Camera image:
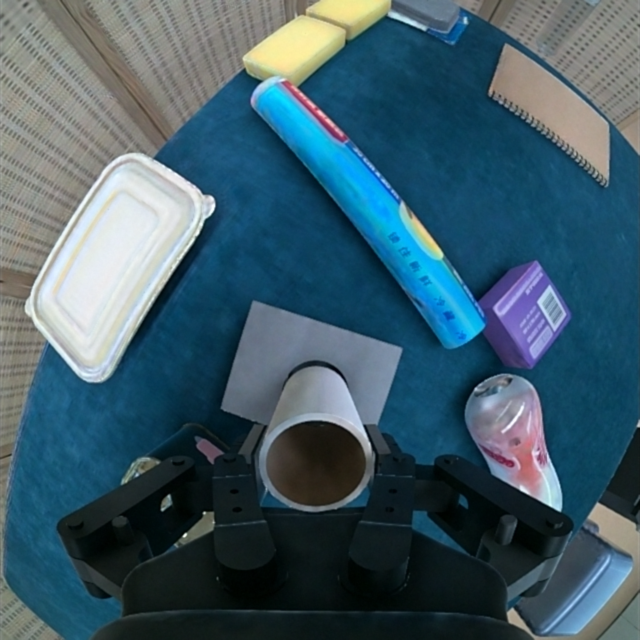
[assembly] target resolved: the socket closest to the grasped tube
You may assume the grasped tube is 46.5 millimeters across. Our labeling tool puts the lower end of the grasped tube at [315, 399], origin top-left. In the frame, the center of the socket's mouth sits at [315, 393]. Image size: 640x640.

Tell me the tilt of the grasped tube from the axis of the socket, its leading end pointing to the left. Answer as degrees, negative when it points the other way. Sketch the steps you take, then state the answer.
Leading end at [315, 399]
50 mm back along its center line: [315, 425]
If it were straight, that would be at [315, 418]
The difference has a component of 0.0 px to the left
At about 1.88 px/mm, that's 0.0 / 1.88 = 0.0 mm
Its tail end leans asin(0.0 / 50) = 0° that way
Final answer: 0

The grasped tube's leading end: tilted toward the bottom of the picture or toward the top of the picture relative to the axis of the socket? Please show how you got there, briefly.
Leading end at [315, 399]
50 mm back along its center line: [315, 425]
If it were straight, that would be at [315, 418]
The difference has a component of 6.9 px toward the bottom of the picture
At about 1.78 px/mm, that's 6.9 / 1.78 = 3.9 mm
Its tail end leans asin(3.9 / 50) = 4° that way, so its leading end points toward the top of the picture
Final answer: up

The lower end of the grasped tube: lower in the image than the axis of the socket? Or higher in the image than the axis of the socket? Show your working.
Leading end at [315, 399], socket at [315, 393]
Gap along the axis ≈ 4.7 mm
Pushed straight in, it lands at [315, 398]
Its miss has a component of 4.3 px toward the bottom of the picture
Scale that way ≈ 1.39 px/mm
Offset = 4.3 / 1.39 = 3.1 mm
Final answer: lower
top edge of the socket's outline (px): [315, 360]
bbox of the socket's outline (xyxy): [282, 360, 348, 425]
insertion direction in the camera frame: [-0.01, 0.05, 1.00]
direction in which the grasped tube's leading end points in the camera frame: [-0.01, -0.03, 1.00]
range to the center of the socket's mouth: 22.2 cm
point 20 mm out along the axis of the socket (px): [315, 399]
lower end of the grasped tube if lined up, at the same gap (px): [315, 395]
